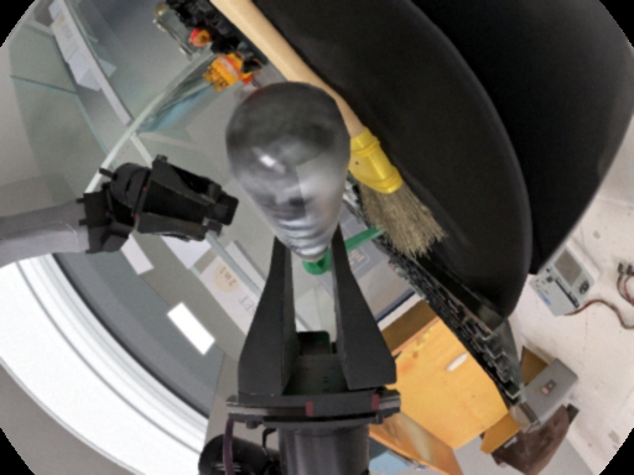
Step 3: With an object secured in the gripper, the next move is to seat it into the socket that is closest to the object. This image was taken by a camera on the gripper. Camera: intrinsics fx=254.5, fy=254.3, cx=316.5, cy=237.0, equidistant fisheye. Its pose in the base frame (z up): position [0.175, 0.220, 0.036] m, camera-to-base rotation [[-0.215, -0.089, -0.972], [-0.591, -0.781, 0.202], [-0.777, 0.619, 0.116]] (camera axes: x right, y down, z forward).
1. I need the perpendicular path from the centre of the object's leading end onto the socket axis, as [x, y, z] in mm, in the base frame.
[0.0, 0.1, 0.0]
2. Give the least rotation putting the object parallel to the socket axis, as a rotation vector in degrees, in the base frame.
[0, -14, -1]
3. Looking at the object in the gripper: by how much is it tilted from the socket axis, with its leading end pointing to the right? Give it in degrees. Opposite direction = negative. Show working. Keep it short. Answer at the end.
Leading end at (315, 260)
50 mm back along its center line: (311, 246)
If it were straight, that would be at (294, 260)
The difference has a component of 16.5 px to the right
At about 1.8 px/mm, that's 16.5 / 1.8 = 9.2 mm
Its tail end leans asin(9.2 / 50) = 11° that way, so its leading end points to the left
=> -11
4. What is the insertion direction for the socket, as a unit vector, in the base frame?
[-1.00, 0.00, 0.00]
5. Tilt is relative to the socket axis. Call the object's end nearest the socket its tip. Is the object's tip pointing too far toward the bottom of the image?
Yes
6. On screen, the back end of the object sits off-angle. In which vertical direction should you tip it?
Down
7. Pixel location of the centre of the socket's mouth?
(316, 260)
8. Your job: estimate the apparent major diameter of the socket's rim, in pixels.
18
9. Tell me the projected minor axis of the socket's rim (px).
17
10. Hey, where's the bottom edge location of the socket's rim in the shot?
(316, 269)
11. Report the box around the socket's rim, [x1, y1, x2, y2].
[307, 251, 324, 269]
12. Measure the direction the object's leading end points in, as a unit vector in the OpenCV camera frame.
[0.03, 0.25, 0.97]
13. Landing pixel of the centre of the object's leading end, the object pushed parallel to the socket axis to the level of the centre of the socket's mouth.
(316, 260)
